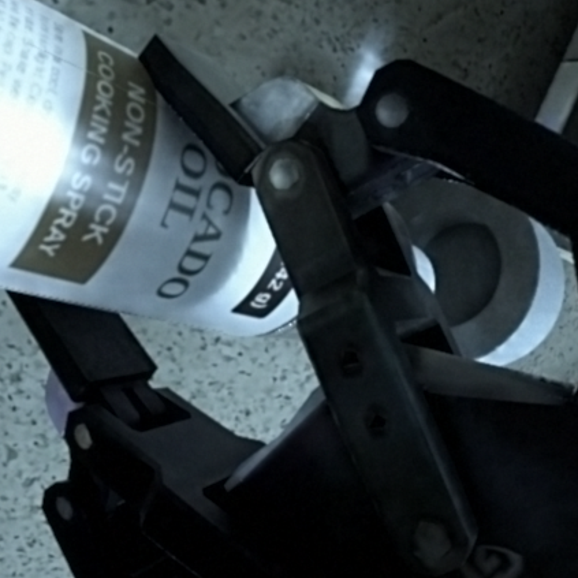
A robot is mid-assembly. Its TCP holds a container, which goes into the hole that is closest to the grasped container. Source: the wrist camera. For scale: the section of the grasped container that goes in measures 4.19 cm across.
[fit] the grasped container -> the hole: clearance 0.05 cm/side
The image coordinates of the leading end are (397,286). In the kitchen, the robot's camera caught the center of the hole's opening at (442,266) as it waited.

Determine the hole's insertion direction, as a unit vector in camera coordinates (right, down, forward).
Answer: [0.42, 0.14, 0.89]
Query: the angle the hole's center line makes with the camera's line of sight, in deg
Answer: 23
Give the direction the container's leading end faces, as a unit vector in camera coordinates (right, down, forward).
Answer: [0.51, 0.20, 0.84]
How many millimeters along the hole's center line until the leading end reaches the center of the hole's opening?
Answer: 4 mm
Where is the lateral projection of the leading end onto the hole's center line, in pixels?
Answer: (437,265)
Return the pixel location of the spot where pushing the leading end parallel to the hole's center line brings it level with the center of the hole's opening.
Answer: (402,288)
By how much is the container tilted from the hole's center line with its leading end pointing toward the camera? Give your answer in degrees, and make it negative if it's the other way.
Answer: 7
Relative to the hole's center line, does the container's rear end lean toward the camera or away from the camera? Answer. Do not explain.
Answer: Away
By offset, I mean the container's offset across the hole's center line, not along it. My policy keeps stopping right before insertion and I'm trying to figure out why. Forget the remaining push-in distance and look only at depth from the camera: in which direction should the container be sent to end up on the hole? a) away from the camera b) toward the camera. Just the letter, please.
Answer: b
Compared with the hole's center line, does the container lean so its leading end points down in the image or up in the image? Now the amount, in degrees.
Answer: 1 deg down
